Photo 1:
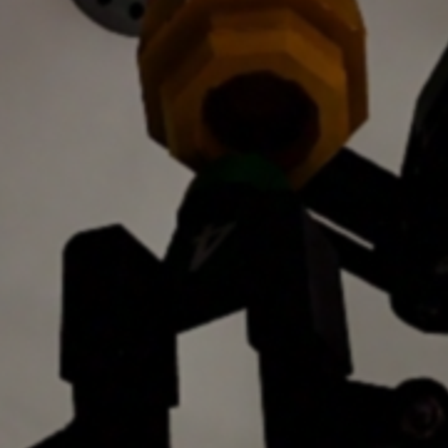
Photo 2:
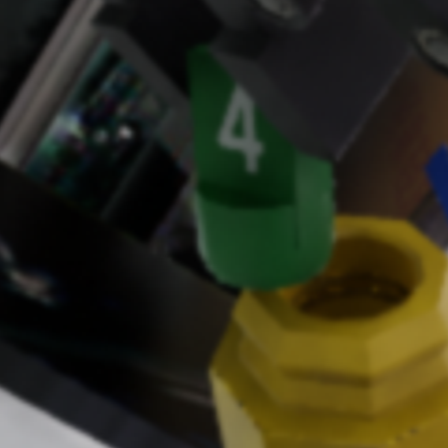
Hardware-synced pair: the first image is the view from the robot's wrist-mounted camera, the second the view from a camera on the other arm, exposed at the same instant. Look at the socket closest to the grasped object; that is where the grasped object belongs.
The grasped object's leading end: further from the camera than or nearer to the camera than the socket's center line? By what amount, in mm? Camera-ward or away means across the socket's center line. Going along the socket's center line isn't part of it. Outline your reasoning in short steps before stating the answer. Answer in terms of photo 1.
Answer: Photo 1: leading end at (243, 195), socket at (256, 126)
Photo 2: leading end at (268, 264), socket at (348, 272)
Let g be the gap along the axis, d the offset away from photo 1's camera, and s the offset to the right in photo 1
s ≈ -2.2 mm
In photo 1 it looks 10.2 mm out along the axis: 0.51 g + 0.86 d + 0.01 s = 10.2
In photo 2 it looks 1.6 mm out along the axis: 0.79 g - 0.27 d - 0.55 s = 1.6
Solving: g = 3.8 mm, d = 9.6 mm
Answer: Further, 9.6 mm
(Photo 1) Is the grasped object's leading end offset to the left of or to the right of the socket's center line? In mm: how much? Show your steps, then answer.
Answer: Leading end at (243, 195), socket at (256, 126)
Gap along the axis ≈ 3.8 mm
Pushed straight in, it lands at (243, 181)
Its miss has a component of 14.8 px to the left
Scale that way ≈ 6.62 px/mm
Offset = 14.8 / 6.62 = 2.2 mm
Answer: Left, 2.2 mm
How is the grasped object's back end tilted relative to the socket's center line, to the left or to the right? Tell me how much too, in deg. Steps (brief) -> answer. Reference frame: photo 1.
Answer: Leading end at (243, 195)
20 mm back along its center line: (222, 266)
If it were straight, that would be at (245, 281)
The difference has a component of 22.5 px to the left
At about 7.55 px/mm, that's 22.5 / 7.55 = 3.0 mm
Its back end leans asin(3.0 / 20) = 9° that way, so its leading end points to the right
Answer: Left, 9°
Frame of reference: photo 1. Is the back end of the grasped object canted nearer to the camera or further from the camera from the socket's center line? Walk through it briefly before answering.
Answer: Leading end at (243, 195)
20 mm back along its center line: (222, 266)
If it were straight, that would be at (245, 281)
The difference has a component of 14.1 px nearer to the camera
At about 6.07 px/mm, that's 14.1 / 6.07 = 2.3 mm
Its back end leans asin(2.3 / 20) = 7° that way, so its leading end points further from the camera
Answer: Nearer
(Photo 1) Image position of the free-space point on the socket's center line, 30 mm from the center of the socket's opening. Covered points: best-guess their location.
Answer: (261, 249)
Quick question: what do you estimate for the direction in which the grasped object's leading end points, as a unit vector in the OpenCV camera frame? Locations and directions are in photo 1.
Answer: [0.11, -0.33, 0.94]
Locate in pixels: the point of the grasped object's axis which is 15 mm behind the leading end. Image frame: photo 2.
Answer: (261, 149)
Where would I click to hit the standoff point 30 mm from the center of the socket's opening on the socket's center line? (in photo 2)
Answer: (332, 57)
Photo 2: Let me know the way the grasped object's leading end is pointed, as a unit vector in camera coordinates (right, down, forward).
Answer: [0.04, 0.90, 0.44]
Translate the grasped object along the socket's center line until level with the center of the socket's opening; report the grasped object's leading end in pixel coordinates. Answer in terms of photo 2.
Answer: (271, 288)
